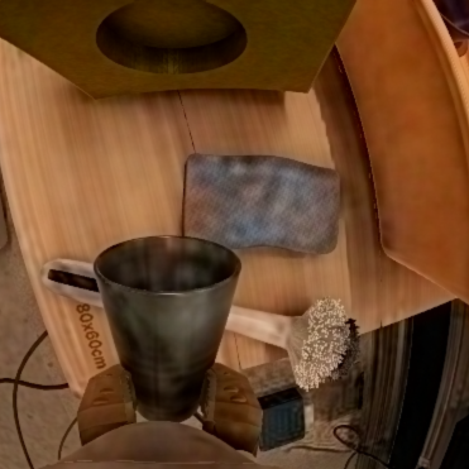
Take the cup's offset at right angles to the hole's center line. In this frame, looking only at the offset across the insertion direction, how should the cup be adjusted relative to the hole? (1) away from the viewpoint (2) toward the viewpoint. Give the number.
2

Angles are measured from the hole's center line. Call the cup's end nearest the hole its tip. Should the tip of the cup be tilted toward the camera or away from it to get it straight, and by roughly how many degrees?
Away from the camera, 14°

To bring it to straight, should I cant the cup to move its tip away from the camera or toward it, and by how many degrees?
Tip away from the camera, 14°

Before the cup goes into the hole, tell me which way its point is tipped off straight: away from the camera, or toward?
Toward
